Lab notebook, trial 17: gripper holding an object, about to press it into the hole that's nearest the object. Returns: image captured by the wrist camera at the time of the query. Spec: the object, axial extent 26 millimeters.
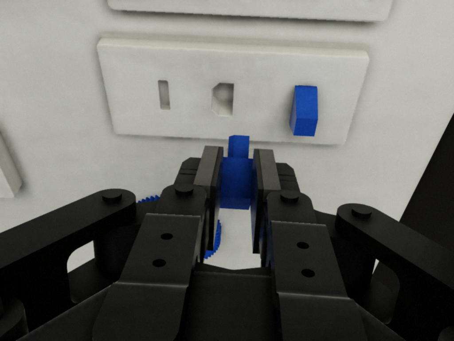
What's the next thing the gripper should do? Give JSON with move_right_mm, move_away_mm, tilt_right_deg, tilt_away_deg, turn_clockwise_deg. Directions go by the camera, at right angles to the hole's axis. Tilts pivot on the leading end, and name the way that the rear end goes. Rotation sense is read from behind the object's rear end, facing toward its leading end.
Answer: {"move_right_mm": -8.3, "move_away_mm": 0.7, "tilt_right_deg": 0, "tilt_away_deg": -28, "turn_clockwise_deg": 0}
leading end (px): (238, 142)
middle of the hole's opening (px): (222, 100)
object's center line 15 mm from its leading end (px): (236, 177)
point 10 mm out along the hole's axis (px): (221, 113)
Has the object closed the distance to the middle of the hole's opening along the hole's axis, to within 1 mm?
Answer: no
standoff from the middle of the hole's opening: 29.9 mm
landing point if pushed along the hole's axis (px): (240, 100)
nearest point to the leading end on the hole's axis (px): (218, 142)
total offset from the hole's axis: 8.3 mm
